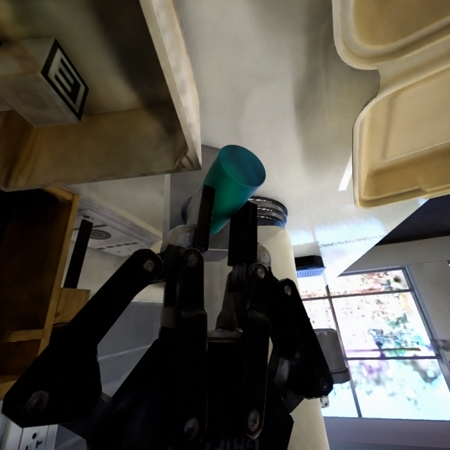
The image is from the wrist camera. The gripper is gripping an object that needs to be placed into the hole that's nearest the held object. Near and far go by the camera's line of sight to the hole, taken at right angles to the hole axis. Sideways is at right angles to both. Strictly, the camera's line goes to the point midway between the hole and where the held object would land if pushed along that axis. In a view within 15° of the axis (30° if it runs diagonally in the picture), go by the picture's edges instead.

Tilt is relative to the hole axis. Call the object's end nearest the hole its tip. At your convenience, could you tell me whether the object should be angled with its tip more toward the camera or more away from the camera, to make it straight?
Away
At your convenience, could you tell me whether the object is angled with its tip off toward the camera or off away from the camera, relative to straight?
Toward
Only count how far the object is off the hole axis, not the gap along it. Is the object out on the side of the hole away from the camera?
No
